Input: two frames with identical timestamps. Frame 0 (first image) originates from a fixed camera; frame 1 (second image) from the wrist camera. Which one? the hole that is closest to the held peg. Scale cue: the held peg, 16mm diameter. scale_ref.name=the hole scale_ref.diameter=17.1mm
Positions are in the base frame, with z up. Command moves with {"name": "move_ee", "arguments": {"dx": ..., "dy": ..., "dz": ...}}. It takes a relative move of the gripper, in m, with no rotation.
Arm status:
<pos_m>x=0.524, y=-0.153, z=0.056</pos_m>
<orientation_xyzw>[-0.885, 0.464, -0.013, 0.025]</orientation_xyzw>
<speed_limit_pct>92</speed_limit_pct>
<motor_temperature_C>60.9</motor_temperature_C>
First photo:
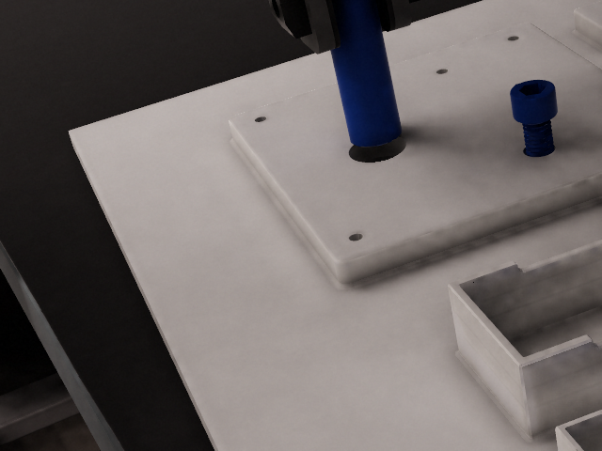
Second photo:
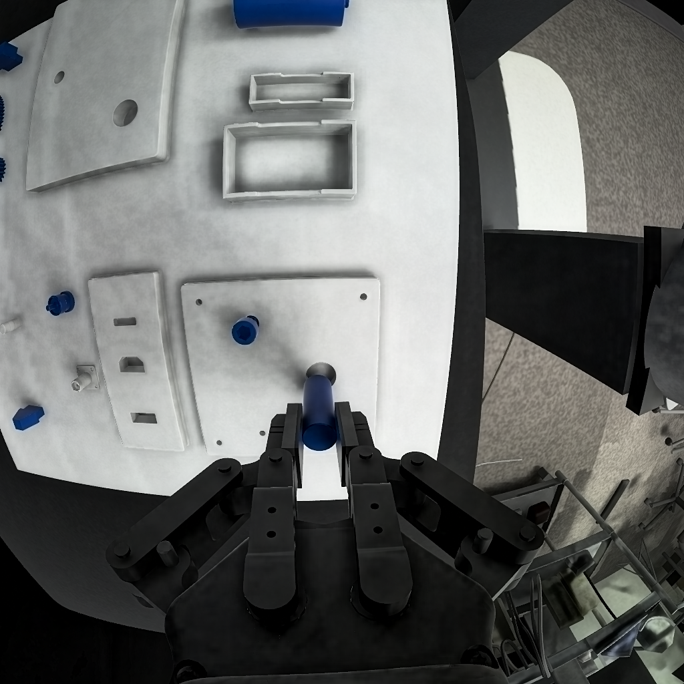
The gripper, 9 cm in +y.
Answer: {"name": "move_ee", "arguments": {"dx": 0.000, "dy": 0.090, "dz": 0.000}}
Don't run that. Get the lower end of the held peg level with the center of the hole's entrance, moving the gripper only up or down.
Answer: {"name": "move_ee", "arguments": {"dx": 0.000, "dy": 0.000, "dz": -0.001}}
